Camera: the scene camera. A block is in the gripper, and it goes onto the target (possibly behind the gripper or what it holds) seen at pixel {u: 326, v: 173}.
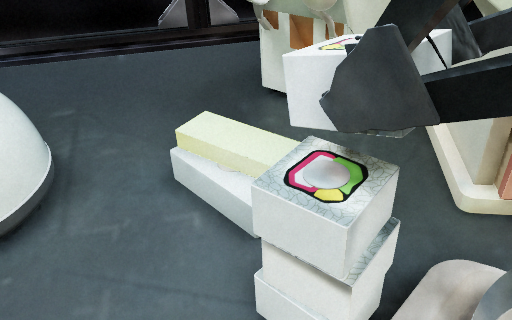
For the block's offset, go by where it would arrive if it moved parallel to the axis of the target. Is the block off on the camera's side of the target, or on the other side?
the other side
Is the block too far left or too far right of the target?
right
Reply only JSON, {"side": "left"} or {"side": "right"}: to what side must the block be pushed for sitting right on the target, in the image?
{"side": "left"}
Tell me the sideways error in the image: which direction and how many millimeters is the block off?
Right, 12.5 mm
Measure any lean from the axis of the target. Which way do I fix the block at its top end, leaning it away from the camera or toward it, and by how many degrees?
Toward the camera, 12°
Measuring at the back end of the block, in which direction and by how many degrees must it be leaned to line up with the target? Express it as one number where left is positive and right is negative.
-9°
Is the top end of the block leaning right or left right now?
Left
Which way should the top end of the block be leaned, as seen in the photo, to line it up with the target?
Right
